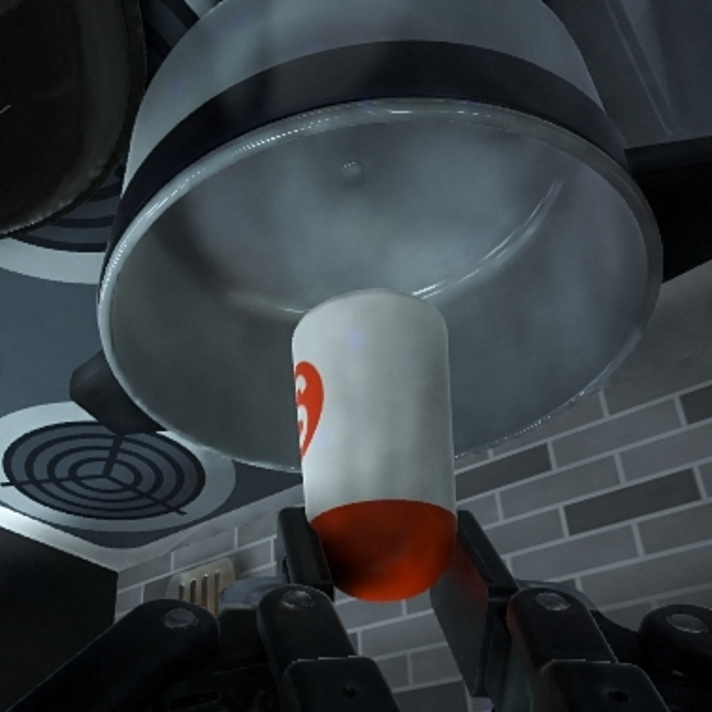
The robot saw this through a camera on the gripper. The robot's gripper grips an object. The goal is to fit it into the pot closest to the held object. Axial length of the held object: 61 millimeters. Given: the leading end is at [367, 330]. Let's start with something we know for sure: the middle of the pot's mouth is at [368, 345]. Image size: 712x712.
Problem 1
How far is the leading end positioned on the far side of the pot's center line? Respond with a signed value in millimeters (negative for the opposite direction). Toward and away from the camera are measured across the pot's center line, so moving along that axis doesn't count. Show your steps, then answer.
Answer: Leading end at [367, 330], pot at [368, 345]
Gap along the axis ≈ 2.5 mm
Pushed straight in, it lands at [367, 321]
Its miss has a component of 24.5 px toward the camera
Scale that way ≈ 2.8 px/mm
Offset = 24.5 / 2.8 = 8.8 mm
=> -8.8
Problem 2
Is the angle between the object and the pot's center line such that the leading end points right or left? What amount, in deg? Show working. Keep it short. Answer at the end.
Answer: Leading end at [367, 330]
50 mm back along its center line: [382, 544]
If it were straight, that would be at [386, 535]
The difference has a component of 5.1 px left
At about 5.26 px/mm, that's 5.1 / 5.26 = 1.0 mm
Its rear end leans asin(1.0 / 50) = 1° that way, so its leading end points right
=> Right, 1 degree
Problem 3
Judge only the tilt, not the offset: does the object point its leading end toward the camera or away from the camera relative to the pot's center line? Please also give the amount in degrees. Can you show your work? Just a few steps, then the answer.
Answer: If it were straight, the object would be seen about 51° from end-on
It's seen about 56° from end-on
Its rear end leans 56 - 51 = 5° away from the camera, so its leading end points toward the camera
=> Toward, 5 degrees
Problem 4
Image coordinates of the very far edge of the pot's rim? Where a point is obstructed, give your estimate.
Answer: [379, 471]
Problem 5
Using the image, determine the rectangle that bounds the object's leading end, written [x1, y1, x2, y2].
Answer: [294, 284, 443, 369]
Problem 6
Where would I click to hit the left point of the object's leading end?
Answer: [294, 337]
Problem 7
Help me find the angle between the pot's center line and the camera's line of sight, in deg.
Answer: 52 degrees
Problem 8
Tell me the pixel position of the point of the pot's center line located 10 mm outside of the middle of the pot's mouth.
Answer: [371, 381]
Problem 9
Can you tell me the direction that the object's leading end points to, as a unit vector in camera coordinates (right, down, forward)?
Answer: [0.01, -0.91, 0.40]
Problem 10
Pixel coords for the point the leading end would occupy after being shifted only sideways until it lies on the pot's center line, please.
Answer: [368, 354]
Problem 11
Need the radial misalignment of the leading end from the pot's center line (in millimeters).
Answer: 8.8 mm
